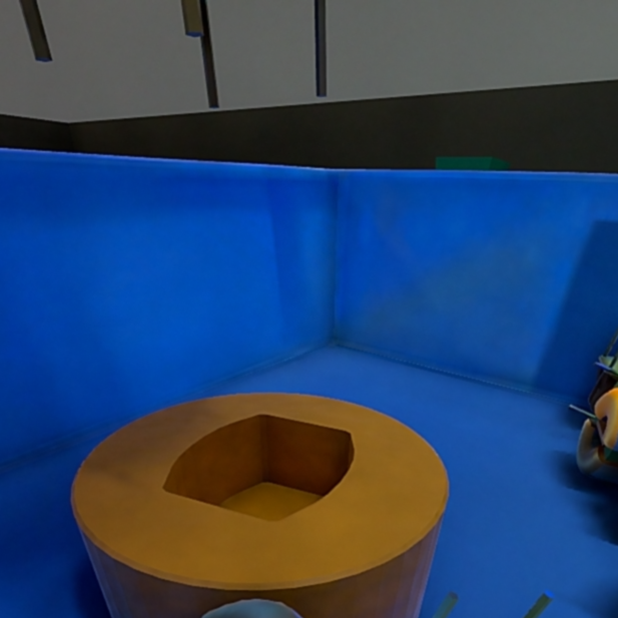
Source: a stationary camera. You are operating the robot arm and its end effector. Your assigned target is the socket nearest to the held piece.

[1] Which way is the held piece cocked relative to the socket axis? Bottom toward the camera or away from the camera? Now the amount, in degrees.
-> toward, 1 deg

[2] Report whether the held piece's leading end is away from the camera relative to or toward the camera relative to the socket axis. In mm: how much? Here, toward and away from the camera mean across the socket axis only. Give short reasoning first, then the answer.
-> Bottom at [207, 81], socket at [267, 457]
Gap along the axis ≈ 49.0 mm
Pushed straight in, it lands at [240, 476]
Its miss has a component of 17.4 px toward the camera
Scale that way ≈ 2.83 px/mm
Offset = 17.4 / 2.83 = 6.1 mm
So: toward, 6.1 mm

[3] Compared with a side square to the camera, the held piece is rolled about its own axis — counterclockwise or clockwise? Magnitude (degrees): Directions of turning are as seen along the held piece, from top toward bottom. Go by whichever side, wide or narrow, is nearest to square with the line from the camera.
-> clockwise, 31 deg

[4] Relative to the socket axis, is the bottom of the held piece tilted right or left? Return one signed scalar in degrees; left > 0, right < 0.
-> -3
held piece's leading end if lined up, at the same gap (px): [252, 94]
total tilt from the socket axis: 3 deg
